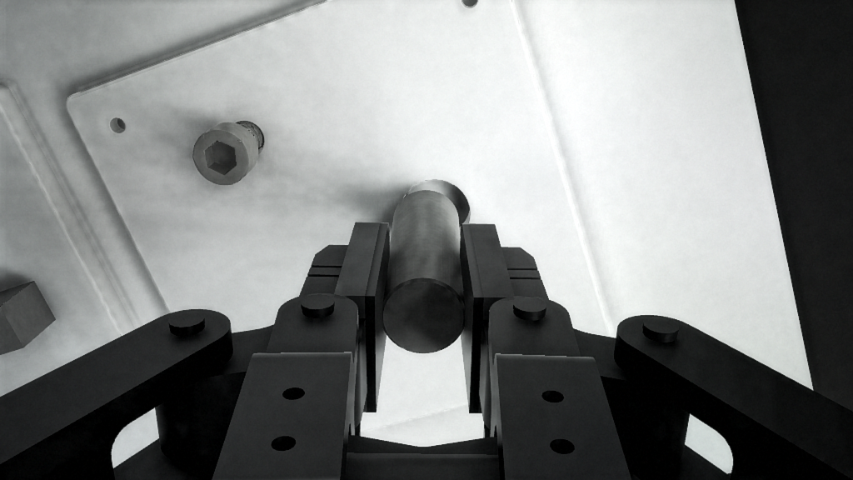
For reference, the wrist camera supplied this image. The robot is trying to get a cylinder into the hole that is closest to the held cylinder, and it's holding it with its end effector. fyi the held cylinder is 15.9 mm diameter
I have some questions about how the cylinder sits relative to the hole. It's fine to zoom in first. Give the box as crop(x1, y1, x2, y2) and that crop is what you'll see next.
crop(340, 140, 560, 360)
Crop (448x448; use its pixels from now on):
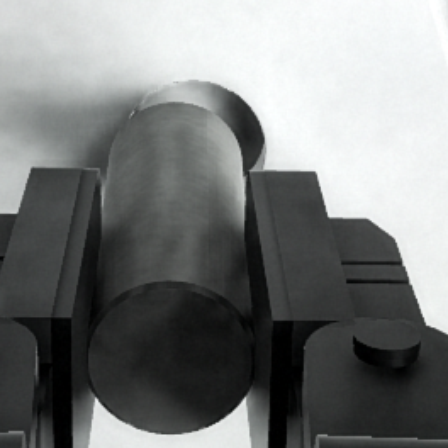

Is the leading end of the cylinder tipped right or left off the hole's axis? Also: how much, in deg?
Left, 4 degrees

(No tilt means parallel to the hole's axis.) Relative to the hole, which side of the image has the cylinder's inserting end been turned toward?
Left

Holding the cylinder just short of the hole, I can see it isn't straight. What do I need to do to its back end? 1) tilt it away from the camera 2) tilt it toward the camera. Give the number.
2

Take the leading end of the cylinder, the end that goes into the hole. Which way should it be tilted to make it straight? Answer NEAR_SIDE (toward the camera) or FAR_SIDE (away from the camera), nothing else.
FAR_SIDE

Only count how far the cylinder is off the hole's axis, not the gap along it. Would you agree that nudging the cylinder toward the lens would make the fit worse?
No

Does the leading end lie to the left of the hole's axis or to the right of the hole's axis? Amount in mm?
Left, 1.9 mm

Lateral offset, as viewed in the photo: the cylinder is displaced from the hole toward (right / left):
Left

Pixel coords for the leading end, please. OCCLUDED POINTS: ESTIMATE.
(175, 163)

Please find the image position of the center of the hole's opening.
(193, 149)

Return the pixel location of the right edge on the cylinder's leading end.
(240, 174)

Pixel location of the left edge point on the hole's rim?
(123, 136)

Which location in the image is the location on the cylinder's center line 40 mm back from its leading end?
(171, 315)

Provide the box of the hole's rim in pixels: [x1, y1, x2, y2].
[123, 80, 264, 215]

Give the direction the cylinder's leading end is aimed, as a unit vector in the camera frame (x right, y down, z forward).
[0.01, -0.39, 0.92]

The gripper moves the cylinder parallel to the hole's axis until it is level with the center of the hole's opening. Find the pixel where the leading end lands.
(177, 154)

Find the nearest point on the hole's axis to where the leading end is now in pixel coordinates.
(192, 157)

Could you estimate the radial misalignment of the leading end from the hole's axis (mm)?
2.2 mm
